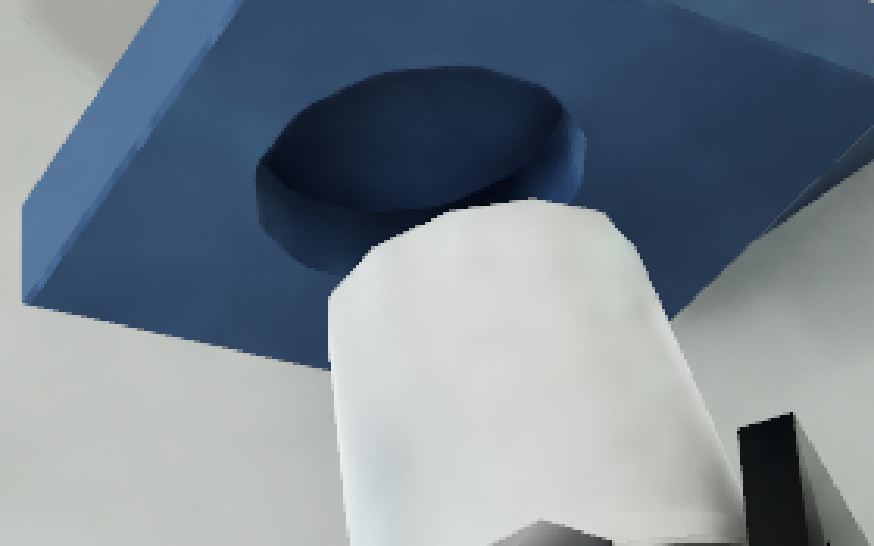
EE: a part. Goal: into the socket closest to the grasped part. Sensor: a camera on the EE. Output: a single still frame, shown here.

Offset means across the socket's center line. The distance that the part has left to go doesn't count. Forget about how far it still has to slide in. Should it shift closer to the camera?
Yes

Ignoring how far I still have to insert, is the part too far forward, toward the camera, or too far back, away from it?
It's too far back.

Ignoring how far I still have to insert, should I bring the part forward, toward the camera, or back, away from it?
I should bring it forward.

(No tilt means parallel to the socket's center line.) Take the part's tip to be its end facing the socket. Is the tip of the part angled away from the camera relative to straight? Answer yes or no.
no

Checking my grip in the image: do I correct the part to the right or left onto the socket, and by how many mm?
Left, 4.3 mm

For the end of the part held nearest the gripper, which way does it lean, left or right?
right

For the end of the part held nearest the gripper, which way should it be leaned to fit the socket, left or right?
left
